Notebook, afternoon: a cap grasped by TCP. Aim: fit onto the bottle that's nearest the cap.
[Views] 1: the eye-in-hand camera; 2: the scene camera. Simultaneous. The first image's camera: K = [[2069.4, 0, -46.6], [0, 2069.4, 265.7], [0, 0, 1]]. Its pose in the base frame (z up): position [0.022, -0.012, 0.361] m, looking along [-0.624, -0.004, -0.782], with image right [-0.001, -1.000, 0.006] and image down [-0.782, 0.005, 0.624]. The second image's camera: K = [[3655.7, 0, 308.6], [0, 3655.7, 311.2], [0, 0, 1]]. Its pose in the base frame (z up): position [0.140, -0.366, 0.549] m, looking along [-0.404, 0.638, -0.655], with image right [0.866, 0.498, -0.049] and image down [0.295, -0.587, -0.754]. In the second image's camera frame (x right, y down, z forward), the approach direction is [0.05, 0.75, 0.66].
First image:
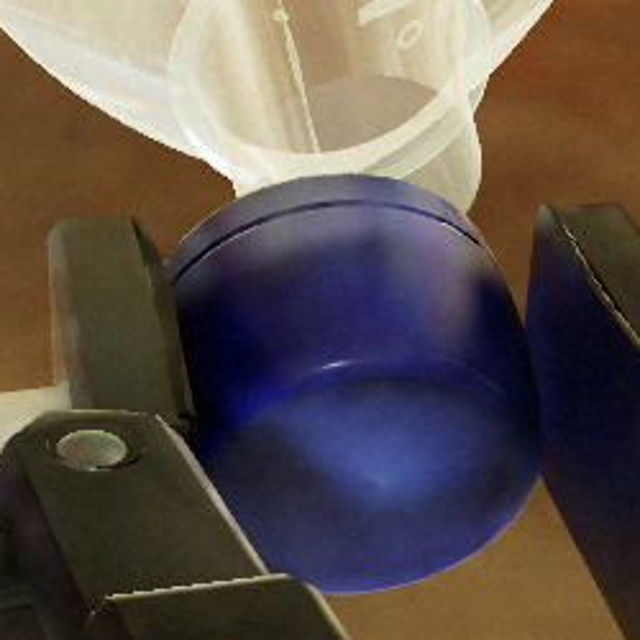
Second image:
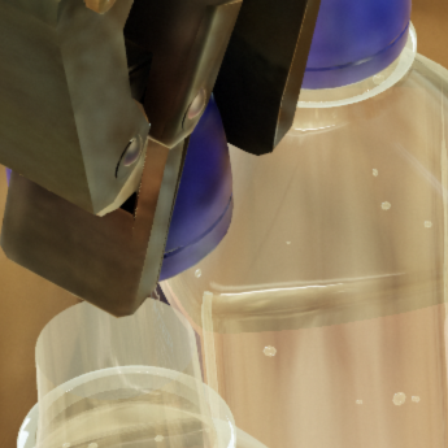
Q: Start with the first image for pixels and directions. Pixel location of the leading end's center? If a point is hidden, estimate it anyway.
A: [319, 300]
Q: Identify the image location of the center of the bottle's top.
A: [359, 178]
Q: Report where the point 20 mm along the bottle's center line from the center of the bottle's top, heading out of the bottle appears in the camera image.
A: [397, 316]
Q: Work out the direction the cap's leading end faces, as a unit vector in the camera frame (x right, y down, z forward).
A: [-0.02, -0.67, 0.74]
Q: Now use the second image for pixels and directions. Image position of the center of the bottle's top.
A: [115, 346]
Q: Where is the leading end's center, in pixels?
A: [128, 224]
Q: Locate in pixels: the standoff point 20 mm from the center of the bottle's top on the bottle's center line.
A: [103, 238]
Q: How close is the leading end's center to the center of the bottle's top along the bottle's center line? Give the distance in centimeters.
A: 1.78 cm
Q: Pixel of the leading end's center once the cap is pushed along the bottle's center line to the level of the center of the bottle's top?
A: [138, 319]
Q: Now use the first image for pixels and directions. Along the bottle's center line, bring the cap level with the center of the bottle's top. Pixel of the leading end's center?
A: [291, 178]
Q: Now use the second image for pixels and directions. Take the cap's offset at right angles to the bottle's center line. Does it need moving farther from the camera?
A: No.
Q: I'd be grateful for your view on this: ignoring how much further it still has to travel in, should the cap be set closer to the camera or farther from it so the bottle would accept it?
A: closer
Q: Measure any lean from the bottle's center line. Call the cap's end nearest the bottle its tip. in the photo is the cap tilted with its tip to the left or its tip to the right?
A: right
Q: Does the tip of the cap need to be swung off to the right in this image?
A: No.
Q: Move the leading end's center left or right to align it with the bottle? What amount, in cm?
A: 0.37 cm left
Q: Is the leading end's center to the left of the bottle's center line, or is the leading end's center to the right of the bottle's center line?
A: right
